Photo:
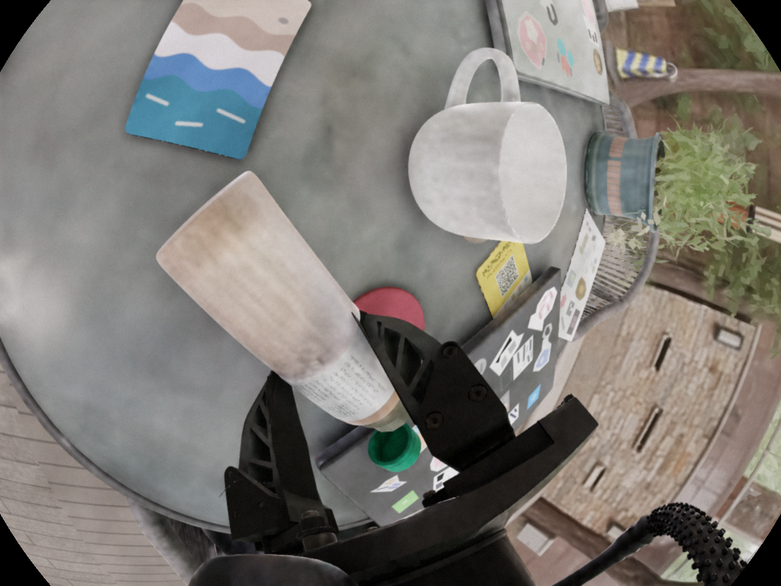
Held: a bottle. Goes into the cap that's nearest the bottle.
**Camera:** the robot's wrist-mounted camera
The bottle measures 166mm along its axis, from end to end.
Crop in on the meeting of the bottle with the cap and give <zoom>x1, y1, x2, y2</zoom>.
<zoom>240, 260, 480, 500</zoom>
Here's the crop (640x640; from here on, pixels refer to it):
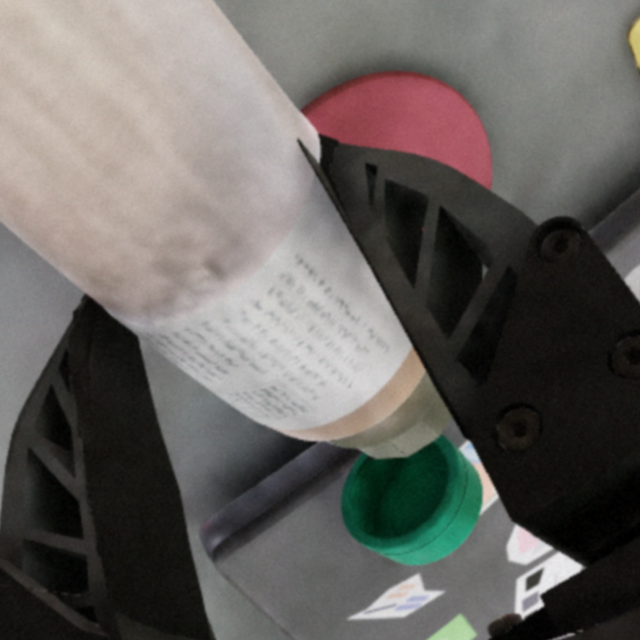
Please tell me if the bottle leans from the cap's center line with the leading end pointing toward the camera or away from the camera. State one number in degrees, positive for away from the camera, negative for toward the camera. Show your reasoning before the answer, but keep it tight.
If it were straight, the bottle would be seen about 45° from end-on
It's seen about 38° from end-on
Its rear end leans 45 - 38 = 7° toward the camera, so its leading end points away from the camera
=> +7
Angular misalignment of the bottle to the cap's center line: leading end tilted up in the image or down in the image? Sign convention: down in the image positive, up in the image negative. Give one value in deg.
-1
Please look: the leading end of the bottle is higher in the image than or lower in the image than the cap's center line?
higher
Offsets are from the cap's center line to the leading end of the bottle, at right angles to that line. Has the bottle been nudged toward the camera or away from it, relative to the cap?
Toward it
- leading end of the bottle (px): (399, 397)
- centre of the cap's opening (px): (397, 485)
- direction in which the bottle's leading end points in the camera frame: [0.46, 0.67, 0.58]
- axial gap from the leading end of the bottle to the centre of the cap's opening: 34.3 mm
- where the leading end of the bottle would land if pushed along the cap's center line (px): (462, 452)
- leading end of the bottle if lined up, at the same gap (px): (329, 434)
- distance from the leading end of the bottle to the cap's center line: 22.3 mm
